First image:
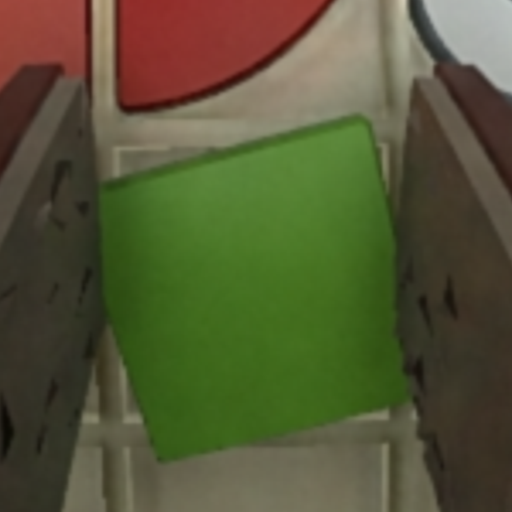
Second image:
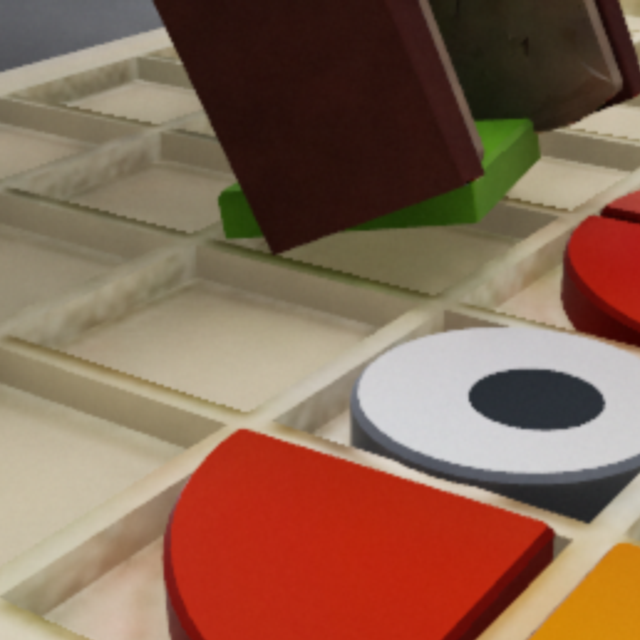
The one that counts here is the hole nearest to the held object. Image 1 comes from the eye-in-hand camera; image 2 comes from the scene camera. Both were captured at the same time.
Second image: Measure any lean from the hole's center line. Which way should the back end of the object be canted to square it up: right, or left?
It should be canted right.

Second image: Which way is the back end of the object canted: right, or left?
It's canted left.

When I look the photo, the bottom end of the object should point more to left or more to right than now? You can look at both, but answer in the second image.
left

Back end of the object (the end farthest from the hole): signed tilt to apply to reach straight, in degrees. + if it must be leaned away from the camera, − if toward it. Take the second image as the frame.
-6°

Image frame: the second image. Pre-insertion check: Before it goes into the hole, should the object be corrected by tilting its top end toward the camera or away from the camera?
Its top end should be tilted 6° toward the camera.
